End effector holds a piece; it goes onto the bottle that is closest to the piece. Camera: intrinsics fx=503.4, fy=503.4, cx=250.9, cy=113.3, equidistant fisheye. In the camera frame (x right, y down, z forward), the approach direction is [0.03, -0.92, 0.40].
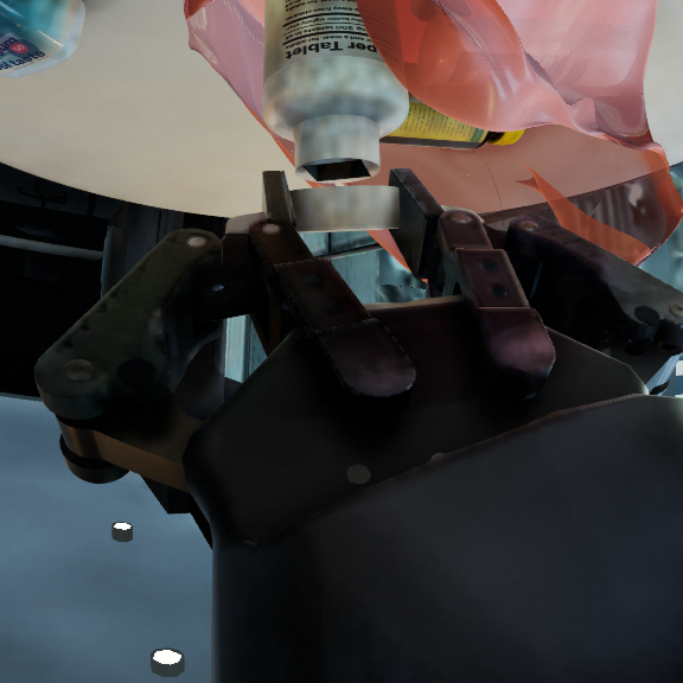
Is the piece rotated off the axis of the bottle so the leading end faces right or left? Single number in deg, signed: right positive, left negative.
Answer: -0.7
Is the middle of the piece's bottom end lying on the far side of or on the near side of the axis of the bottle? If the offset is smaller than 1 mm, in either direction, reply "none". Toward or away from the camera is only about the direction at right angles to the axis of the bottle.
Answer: Near side
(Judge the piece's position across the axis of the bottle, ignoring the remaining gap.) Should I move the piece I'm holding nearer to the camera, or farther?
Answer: I should move it farther.
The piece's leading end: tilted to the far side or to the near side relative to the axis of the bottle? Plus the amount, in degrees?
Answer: Near side, 9.6°
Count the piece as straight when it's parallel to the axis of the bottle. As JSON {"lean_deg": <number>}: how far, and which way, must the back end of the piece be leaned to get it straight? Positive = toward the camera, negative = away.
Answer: {"lean_deg": 9.6}
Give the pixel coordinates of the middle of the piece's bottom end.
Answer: x=339, y=192
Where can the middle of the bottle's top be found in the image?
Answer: x=337, y=171
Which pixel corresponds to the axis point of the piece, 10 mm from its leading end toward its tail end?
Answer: x=340, y=222
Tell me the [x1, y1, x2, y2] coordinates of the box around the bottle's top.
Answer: [295, 158, 380, 183]
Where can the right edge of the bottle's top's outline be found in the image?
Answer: x=380, y=169
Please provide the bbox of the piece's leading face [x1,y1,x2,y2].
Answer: [279, 185, 398, 197]
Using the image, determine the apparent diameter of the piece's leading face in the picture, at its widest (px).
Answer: 119 px
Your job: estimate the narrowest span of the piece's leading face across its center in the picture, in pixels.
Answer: 11 px
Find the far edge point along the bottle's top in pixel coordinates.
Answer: x=338, y=183
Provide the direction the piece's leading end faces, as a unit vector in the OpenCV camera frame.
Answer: [-0.01, -0.97, 0.24]
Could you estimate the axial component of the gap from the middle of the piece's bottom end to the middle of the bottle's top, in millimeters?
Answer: 11.0 mm
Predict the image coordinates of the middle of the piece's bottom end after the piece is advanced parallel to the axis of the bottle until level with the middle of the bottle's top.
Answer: x=338, y=160
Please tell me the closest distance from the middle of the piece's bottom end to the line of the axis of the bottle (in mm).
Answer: 12.8 mm
